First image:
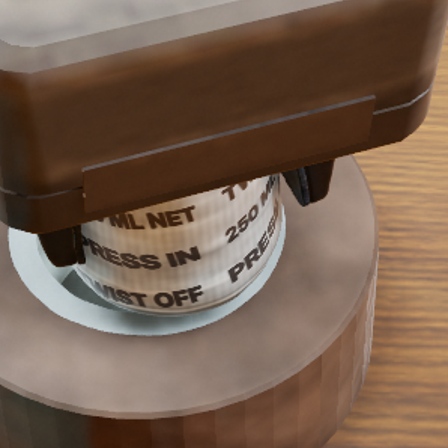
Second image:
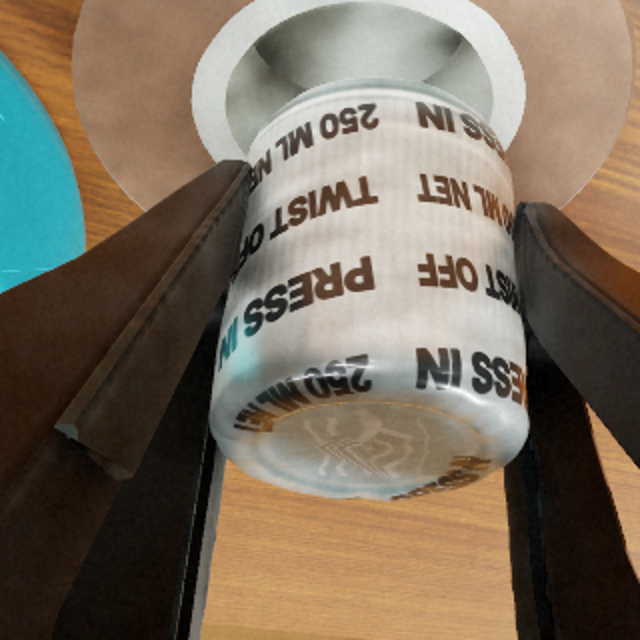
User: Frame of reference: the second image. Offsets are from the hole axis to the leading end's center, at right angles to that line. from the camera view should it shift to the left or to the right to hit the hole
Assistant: to the left
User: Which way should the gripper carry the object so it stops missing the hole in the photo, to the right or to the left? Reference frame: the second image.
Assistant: It should carry it to the left.
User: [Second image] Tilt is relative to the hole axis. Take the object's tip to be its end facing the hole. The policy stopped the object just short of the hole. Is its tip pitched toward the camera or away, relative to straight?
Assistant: Its tip is pitched toward the camera.
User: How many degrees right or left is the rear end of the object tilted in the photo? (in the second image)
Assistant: 3° left.
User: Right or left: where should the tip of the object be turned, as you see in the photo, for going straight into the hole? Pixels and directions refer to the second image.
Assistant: left
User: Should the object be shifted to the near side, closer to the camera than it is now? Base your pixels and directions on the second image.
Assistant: Yes
